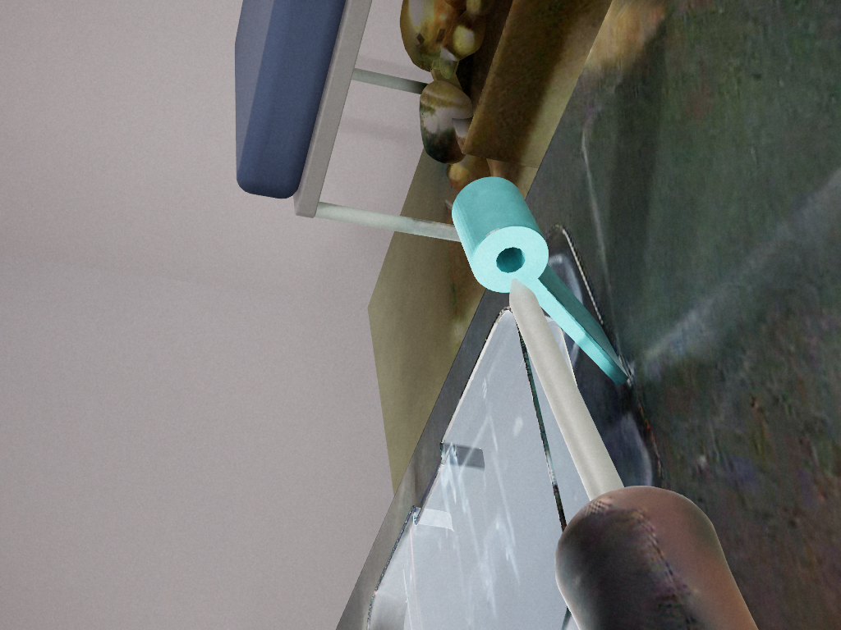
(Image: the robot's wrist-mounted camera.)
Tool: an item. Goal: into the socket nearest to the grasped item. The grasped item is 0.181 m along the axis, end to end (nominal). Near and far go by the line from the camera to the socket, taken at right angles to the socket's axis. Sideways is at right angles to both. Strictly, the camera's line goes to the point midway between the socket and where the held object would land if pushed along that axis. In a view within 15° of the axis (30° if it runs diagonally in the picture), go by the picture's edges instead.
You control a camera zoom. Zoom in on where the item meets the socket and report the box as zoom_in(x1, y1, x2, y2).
zoom_in(390, 190, 590, 390)
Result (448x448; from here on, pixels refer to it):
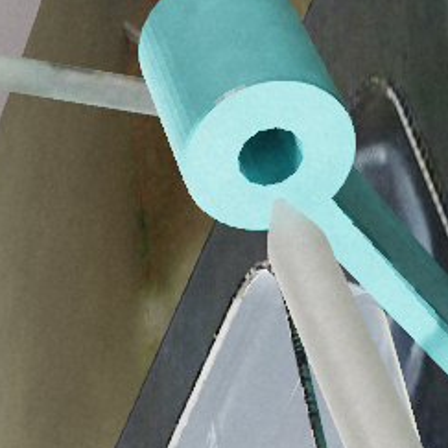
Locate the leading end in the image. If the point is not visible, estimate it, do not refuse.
(279, 205)
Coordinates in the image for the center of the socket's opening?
(270, 156)
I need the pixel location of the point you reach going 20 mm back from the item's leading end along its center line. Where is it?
(325, 316)
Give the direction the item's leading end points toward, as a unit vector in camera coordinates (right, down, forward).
[-0.12, -0.51, 0.85]
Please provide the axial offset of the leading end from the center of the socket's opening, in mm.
12.5 mm
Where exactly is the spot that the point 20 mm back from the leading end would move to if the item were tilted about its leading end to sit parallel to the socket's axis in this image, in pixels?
(335, 331)
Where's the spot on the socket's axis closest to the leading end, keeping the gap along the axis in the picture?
(302, 226)
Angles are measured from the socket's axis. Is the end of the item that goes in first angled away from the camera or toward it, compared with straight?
away
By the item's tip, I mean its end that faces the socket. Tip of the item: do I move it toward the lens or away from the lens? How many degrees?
Toward the lens, 5°
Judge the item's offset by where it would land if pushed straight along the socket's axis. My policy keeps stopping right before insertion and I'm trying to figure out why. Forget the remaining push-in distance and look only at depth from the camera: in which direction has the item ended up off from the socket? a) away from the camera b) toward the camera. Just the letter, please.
b
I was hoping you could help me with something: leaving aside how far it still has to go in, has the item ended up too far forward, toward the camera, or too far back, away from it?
forward
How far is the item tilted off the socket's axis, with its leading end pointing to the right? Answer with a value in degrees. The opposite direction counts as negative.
1
